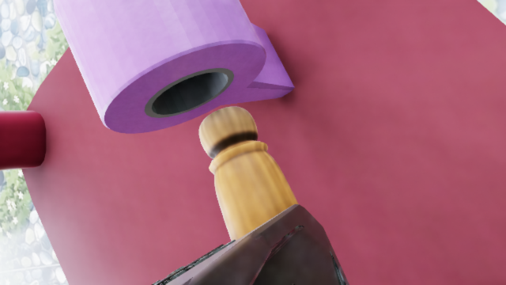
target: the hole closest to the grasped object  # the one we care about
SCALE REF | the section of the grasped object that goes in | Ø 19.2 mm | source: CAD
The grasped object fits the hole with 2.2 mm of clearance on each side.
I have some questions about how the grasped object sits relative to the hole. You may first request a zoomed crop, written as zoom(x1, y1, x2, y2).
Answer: zoom(80, 25, 340, 285)
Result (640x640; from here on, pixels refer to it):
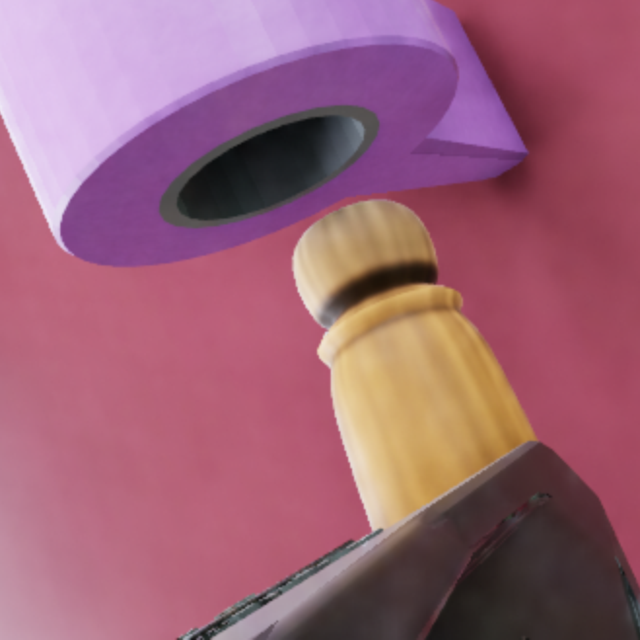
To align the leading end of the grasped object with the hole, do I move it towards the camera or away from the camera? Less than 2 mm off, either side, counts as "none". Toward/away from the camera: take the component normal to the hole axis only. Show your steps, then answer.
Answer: Leading end at [351, 232], hole at [273, 171]
Gap along the axis ≈ 8.2 mm
Pushed straight in, it lands at [325, 177]
Its miss has a component of 27.3 px away from the camera
Scale that way ≈ 2.6 px/mm
Offset = 27.3 / 2.6 = 10.5 mm
Final answer: towards
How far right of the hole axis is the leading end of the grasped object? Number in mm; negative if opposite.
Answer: 5.5
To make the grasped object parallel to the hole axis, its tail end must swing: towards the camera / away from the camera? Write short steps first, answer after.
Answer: If it were straight, the grasped object would be seen about 77° from end-on
It's seen about 63° from end-on
Its tail end leans 77 - 63 = 14° towards the camera, so its leading end points away from the camera
Final answer: away
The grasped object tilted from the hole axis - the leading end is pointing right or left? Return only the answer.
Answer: right
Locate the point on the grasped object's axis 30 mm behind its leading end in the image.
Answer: [438, 443]
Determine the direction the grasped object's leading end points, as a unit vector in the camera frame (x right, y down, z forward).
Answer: [-0.38, -0.85, 0.36]
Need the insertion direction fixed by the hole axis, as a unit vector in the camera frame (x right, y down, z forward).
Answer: [-0.44, -0.89, 0.12]
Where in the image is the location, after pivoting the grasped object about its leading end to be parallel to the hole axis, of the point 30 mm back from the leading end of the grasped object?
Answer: [452, 439]
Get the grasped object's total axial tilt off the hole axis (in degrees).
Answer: 15°
